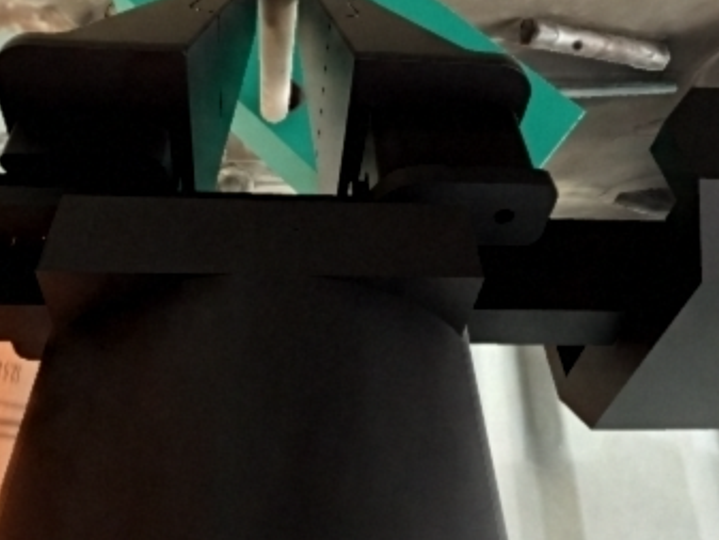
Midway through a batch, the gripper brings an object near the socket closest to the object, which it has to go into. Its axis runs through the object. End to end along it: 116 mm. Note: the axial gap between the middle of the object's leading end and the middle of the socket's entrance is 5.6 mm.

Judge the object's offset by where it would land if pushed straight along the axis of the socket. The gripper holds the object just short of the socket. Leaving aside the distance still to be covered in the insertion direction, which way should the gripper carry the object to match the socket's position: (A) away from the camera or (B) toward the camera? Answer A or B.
A
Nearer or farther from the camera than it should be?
nearer
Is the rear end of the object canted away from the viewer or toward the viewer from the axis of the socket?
Toward
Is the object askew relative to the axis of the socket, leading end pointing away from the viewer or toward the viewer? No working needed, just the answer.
Away
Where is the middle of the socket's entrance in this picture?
(284, 95)
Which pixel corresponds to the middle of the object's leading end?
(274, 111)
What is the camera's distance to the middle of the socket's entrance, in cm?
26.3 cm
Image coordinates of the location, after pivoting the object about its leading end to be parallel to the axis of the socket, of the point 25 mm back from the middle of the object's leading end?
(275, 78)
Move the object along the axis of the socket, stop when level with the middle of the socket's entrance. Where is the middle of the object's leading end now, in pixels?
(273, 118)
